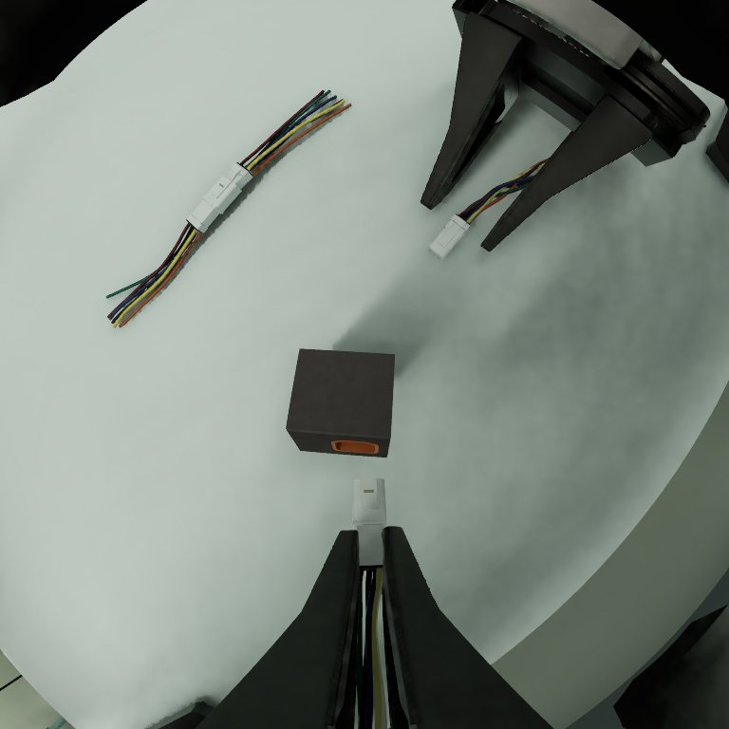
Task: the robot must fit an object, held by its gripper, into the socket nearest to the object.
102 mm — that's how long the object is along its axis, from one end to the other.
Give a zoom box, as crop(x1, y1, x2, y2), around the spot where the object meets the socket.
crop(320, 400, 500, 580)
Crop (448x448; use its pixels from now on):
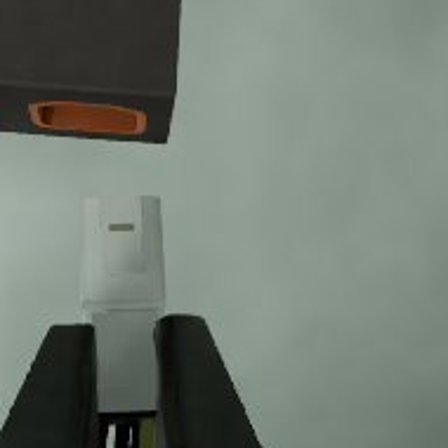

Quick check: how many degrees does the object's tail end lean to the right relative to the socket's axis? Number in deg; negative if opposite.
6

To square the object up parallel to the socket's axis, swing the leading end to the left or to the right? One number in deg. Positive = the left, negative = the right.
-6

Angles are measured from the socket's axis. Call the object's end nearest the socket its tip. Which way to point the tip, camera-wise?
Toward the camera.

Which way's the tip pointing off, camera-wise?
Away from the camera.

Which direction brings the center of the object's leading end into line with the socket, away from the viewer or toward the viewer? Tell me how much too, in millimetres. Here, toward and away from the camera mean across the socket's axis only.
toward, 6 mm

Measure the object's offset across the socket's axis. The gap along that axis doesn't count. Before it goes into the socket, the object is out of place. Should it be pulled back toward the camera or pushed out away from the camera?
Pulled back
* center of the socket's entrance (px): [87, 119]
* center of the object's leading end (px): [120, 208]
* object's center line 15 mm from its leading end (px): [124, 325]
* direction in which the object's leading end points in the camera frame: [-0.03, -0.77, 0.64]
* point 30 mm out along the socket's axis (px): [65, 369]
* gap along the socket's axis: 10 mm
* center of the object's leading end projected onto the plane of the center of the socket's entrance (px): [126, 134]
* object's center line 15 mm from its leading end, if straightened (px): [111, 328]
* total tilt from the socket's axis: 13°
